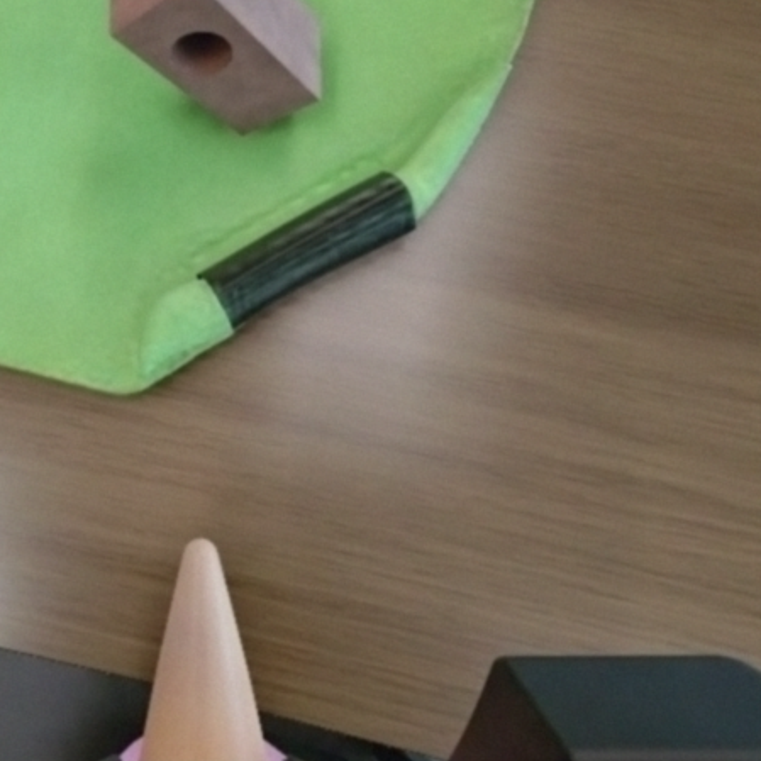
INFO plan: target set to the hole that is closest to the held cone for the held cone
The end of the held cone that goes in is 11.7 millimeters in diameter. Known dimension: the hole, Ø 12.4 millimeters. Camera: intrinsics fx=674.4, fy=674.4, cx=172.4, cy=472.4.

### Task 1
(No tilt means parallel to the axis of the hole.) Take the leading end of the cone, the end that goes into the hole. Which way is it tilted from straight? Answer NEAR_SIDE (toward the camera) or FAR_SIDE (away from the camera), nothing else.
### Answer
NEAR_SIDE
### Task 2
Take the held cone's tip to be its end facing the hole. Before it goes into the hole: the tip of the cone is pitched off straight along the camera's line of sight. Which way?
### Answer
Toward the lens
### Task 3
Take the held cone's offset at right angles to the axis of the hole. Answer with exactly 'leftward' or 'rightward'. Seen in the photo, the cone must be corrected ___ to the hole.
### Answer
leftward
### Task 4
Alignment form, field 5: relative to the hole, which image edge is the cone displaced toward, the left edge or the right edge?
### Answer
Right edge
